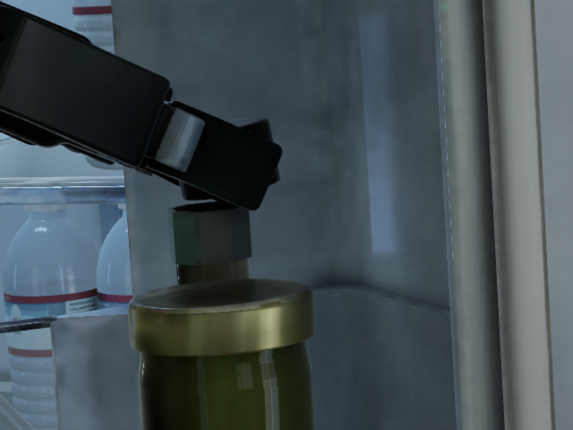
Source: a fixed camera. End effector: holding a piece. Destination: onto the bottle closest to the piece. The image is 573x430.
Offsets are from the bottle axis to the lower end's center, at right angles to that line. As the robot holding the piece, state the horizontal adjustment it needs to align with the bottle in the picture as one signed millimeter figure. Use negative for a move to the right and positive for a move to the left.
+7.8 mm

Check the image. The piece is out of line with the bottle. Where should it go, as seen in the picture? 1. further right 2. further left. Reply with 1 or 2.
2

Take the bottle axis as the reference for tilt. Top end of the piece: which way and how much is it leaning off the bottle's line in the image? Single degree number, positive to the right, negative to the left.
-7°
